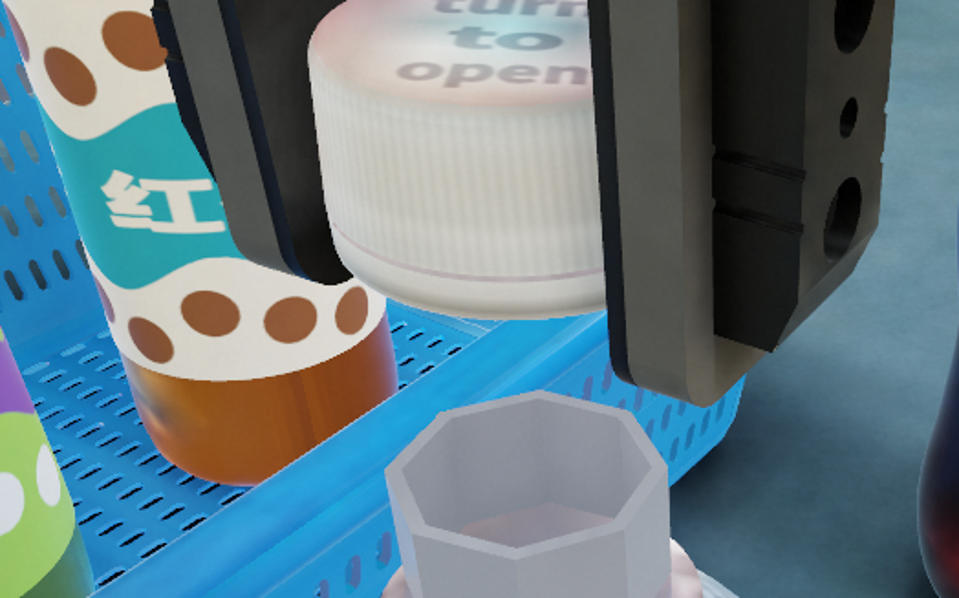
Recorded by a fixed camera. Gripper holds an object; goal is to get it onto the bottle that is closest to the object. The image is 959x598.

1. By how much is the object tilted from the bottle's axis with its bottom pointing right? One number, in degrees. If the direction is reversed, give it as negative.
+1
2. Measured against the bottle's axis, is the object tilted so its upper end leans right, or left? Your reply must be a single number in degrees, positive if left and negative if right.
+1
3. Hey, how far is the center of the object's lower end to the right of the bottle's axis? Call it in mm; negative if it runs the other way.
+2.6
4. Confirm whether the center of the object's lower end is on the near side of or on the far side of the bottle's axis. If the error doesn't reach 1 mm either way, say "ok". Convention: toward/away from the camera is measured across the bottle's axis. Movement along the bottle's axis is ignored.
ok
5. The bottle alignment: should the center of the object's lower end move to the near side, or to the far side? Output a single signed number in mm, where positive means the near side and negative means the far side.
+0.7
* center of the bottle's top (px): (528, 468)
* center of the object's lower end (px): (534, 223)
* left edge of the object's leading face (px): (334, 236)
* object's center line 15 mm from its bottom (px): (513, 48)
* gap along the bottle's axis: 25.2 mm
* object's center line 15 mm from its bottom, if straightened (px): (517, 48)
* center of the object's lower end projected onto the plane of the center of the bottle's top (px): (556, 461)
